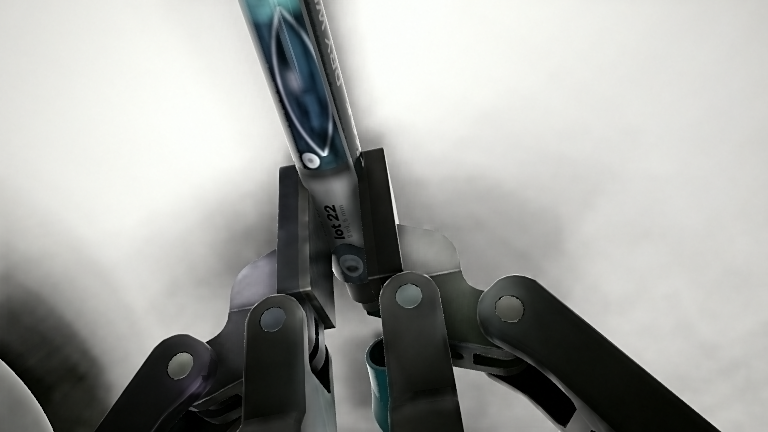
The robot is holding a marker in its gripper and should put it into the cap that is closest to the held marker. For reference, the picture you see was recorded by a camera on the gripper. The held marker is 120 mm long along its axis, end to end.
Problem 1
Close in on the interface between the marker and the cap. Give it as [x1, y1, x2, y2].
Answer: [290, 210, 480, 400]
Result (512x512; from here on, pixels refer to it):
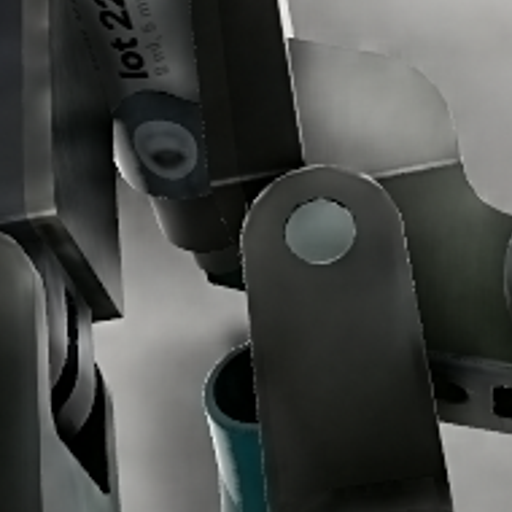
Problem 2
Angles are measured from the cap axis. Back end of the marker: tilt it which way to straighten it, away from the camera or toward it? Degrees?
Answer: Away from the camera, 12°
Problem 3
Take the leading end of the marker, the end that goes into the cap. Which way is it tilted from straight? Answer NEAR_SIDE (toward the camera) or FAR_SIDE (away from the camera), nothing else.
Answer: FAR_SIDE
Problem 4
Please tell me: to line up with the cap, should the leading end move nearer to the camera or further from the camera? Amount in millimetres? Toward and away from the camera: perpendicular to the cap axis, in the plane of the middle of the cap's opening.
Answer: nearer, 2.3 mm
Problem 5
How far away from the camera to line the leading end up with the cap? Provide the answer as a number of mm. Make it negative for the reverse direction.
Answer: -2.3
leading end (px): (240, 281)
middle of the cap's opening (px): (267, 381)
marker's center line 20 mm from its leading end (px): (205, 168)
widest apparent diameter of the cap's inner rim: 112 px
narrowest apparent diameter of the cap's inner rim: 78 px
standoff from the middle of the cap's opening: 13.9 mm
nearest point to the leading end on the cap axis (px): (239, 295)
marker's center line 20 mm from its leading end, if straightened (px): (197, 146)
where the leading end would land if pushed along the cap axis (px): (267, 367)
